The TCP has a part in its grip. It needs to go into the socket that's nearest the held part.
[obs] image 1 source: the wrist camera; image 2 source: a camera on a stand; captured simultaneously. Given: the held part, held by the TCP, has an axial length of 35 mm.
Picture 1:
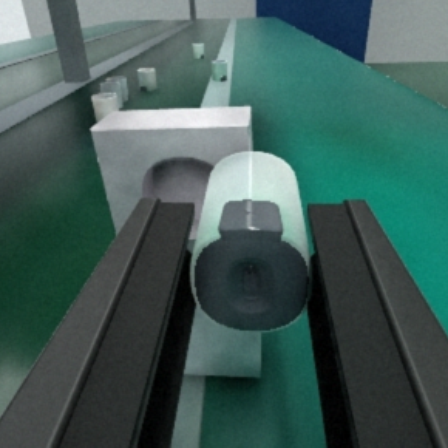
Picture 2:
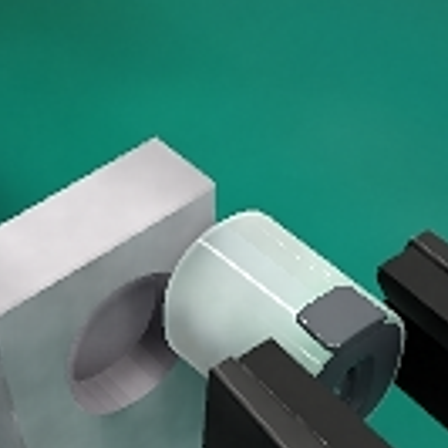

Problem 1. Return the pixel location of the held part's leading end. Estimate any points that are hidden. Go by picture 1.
(252, 195)

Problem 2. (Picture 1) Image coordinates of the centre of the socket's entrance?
(186, 200)

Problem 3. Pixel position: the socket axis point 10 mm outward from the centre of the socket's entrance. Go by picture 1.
(178, 219)

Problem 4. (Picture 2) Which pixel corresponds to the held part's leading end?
(219, 285)

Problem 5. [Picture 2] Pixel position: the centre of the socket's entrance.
(130, 346)

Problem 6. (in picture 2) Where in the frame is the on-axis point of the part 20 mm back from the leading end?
(291, 343)

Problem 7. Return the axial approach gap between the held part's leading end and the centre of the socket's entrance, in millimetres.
0.3

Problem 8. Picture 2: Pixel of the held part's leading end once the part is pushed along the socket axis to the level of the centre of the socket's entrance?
(218, 284)

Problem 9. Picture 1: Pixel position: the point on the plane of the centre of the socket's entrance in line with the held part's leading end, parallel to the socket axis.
(252, 194)

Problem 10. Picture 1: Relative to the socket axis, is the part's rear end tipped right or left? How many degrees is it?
1° right

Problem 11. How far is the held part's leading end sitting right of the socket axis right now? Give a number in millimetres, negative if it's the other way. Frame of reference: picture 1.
19.8

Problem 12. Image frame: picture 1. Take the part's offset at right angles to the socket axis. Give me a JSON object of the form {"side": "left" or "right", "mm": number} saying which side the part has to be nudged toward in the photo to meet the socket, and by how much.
{"side": "left", "mm": 19.8}

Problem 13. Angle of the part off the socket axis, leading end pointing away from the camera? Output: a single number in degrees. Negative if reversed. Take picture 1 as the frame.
0

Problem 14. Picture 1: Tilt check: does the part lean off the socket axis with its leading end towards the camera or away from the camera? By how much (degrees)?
0°

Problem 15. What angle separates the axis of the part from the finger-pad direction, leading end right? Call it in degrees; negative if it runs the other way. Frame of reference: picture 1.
0

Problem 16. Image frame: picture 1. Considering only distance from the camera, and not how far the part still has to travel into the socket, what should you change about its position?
Move it farther from the camera

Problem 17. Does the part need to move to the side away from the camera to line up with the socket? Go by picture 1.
Yes
